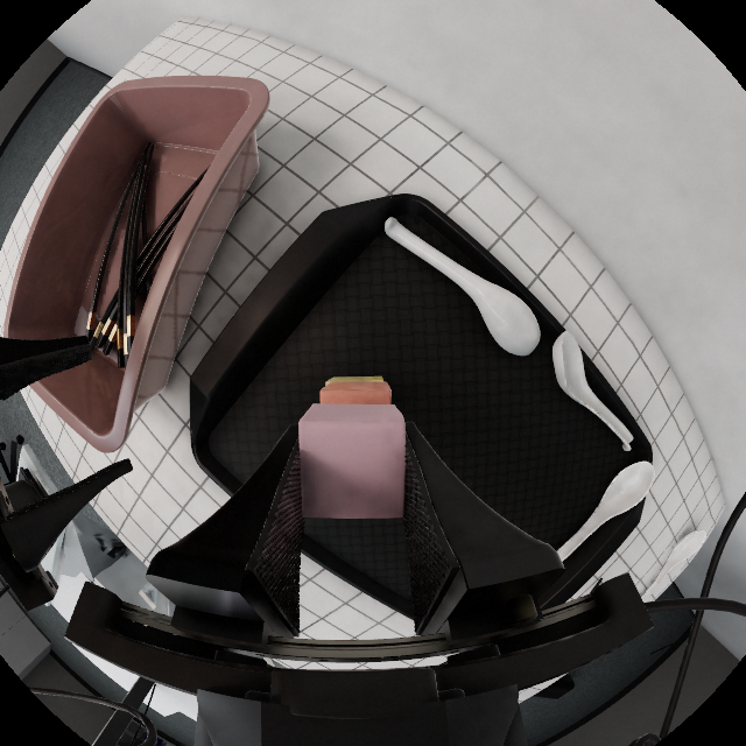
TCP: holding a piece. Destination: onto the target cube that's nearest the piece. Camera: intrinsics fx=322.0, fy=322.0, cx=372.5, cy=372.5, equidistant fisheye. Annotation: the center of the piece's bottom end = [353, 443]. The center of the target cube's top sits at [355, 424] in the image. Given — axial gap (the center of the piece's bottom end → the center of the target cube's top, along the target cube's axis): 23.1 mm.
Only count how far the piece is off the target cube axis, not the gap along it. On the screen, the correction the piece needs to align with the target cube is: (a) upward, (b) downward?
(a) upward
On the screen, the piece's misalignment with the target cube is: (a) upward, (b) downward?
(b) downward
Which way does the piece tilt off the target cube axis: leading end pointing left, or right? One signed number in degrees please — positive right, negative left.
-4
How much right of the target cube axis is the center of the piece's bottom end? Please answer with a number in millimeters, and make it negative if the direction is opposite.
1
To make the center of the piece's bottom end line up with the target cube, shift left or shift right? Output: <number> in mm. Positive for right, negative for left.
-1
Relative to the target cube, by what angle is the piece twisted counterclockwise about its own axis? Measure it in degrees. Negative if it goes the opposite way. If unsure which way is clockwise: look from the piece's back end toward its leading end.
-2
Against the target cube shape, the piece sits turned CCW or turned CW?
CW
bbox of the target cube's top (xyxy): [319, 388, 391, 458]
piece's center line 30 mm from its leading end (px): [353, 469]
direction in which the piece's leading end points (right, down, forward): [-0.05, -0.07, 1.00]
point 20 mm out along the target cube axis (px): [352, 435]
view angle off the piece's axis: 16 degrees
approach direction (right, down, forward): [0.01, -0.07, 1.00]
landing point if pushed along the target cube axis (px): [356, 430]
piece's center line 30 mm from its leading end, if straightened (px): [347, 469]
